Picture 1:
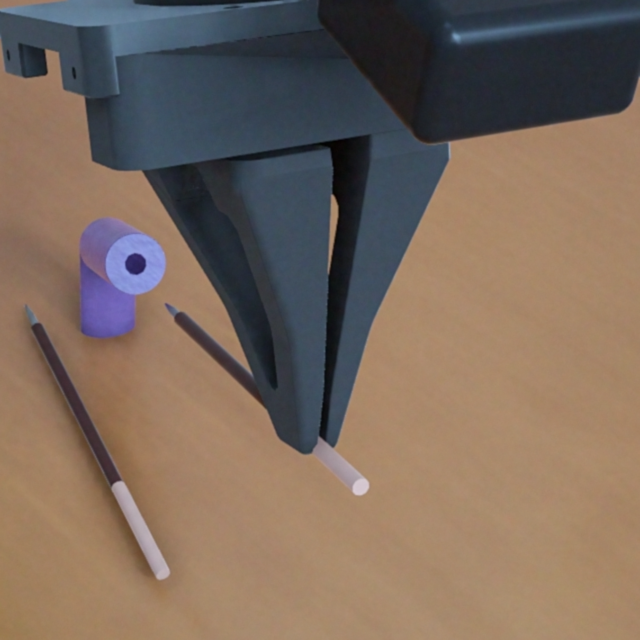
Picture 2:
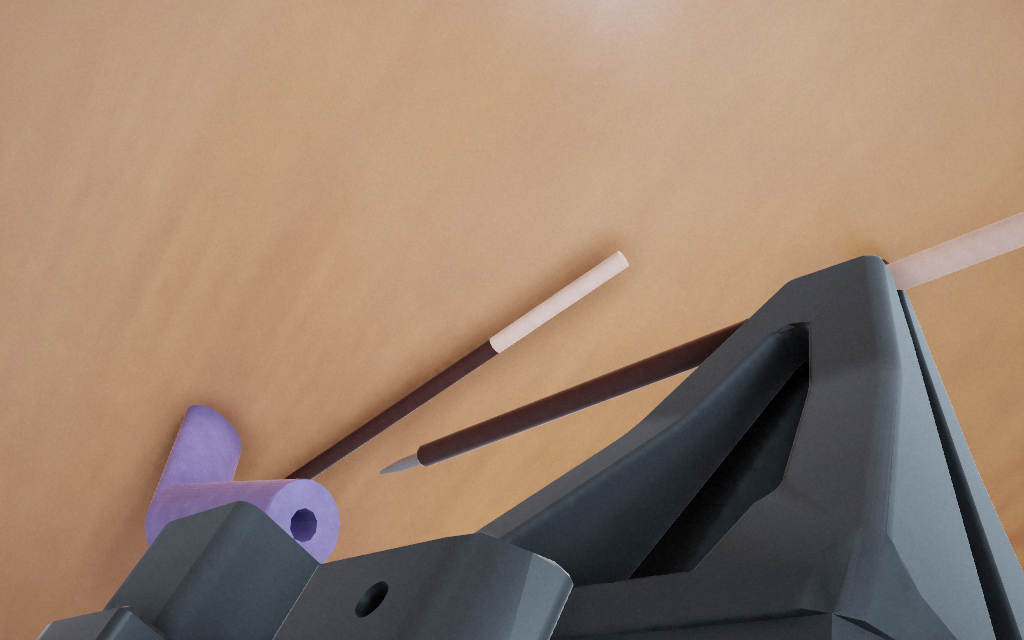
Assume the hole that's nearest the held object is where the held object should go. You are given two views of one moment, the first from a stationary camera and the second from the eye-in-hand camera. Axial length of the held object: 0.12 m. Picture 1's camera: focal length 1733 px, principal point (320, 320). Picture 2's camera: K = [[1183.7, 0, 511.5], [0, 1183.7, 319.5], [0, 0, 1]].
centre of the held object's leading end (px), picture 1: (165, 303)
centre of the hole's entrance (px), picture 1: (135, 264)
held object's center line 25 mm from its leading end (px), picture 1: (198, 335)
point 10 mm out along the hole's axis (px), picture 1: (142, 268)
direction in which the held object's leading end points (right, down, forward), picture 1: [-0.42, -0.33, 0.84]
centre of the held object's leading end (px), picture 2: (379, 473)
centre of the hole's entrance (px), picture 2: (303, 525)
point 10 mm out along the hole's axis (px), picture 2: (337, 525)
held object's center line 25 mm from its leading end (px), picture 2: (479, 435)
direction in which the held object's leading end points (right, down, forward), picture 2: [-0.73, 0.33, 0.59]
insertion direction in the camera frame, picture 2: [-0.73, 0.12, 0.68]
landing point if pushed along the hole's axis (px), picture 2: (319, 475)
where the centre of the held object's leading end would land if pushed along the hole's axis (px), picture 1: (151, 294)
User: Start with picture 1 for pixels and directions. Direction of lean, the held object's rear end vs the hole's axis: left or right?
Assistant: right
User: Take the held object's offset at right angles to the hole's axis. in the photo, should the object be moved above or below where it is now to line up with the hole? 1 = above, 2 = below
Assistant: 1
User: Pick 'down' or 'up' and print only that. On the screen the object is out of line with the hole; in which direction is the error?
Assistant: down
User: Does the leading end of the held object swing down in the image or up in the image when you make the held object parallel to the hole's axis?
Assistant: down
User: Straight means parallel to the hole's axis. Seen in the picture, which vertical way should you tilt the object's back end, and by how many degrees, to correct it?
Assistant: Up, 11°
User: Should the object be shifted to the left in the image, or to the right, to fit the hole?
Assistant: It should be shifted to the left.
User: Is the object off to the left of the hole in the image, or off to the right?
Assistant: It's off to the right.
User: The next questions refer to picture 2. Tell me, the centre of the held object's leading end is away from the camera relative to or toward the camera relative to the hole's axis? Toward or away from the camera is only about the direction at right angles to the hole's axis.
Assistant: away
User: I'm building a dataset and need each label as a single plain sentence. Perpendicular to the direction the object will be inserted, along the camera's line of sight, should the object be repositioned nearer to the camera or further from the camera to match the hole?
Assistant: It should be repositioned nearer to the camera.
